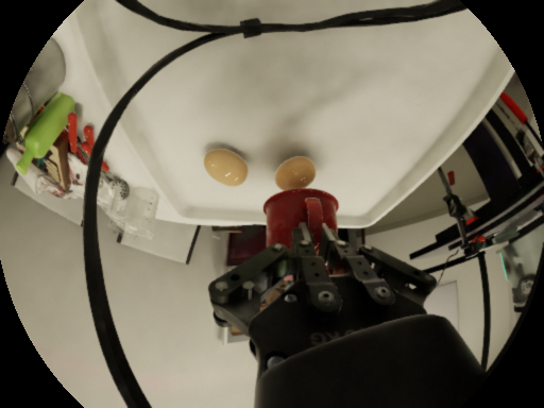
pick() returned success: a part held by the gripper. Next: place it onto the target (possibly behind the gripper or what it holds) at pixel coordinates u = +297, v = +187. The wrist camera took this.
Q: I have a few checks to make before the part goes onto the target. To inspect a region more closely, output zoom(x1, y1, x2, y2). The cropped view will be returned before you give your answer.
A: zoom(250, 140, 380, 270)
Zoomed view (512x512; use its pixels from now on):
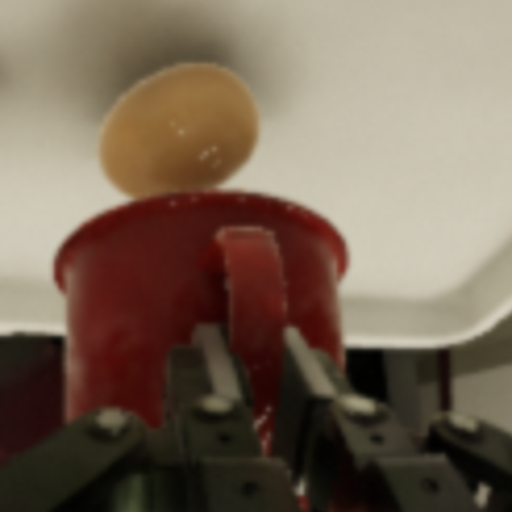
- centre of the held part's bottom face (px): (200,266)
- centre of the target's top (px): (186,186)
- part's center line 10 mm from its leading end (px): (201,295)
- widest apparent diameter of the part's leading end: 289 px
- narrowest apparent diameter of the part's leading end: 137 px
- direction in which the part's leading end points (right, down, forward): [0.02, -0.88, 0.48]
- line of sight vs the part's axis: 63°
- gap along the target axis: 28.6 mm
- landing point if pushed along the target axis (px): (195,188)
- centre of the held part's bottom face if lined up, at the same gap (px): (190,264)
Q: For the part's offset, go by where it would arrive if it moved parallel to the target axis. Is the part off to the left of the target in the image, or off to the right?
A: It's off to the right.
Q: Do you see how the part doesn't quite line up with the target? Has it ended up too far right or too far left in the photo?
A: It's ended up too far right.
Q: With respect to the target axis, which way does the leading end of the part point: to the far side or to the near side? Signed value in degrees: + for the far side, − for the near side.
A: 1
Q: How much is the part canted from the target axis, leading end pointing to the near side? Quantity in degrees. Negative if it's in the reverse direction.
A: -1
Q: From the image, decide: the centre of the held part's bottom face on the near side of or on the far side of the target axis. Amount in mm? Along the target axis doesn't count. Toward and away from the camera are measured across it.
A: Unclear from this view: somewhere between 7.0 mm to the near side and 4.0 mm to the far side. I'd look again from closer, or from another side.
